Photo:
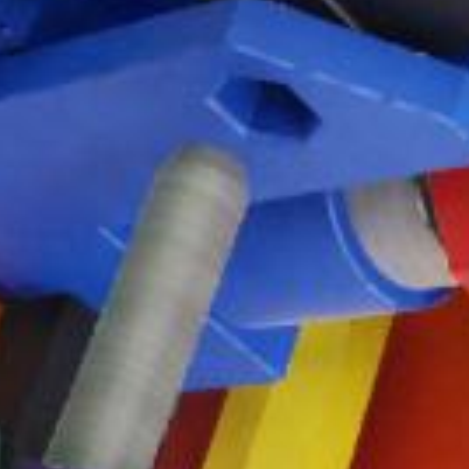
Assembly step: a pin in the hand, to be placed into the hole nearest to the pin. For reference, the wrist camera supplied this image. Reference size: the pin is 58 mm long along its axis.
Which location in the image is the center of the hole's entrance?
(264, 110)
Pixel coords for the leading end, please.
(212, 160)
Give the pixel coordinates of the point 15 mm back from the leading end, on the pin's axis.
(151, 321)
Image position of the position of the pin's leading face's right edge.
(252, 176)
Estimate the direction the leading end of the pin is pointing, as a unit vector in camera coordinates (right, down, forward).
[0.34, -0.82, 0.46]
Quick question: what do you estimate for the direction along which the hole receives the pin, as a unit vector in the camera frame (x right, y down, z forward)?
[0.33, -0.77, 0.55]
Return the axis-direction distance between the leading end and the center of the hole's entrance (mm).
6.6
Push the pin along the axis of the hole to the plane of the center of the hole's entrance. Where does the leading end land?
(236, 97)
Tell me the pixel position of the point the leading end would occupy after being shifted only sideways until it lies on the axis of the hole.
(240, 173)
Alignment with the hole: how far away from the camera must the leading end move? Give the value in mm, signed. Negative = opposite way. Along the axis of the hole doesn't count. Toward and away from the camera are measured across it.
+0.3
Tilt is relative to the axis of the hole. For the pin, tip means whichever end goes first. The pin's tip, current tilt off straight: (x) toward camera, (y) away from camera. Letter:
x
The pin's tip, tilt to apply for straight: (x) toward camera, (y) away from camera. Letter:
y
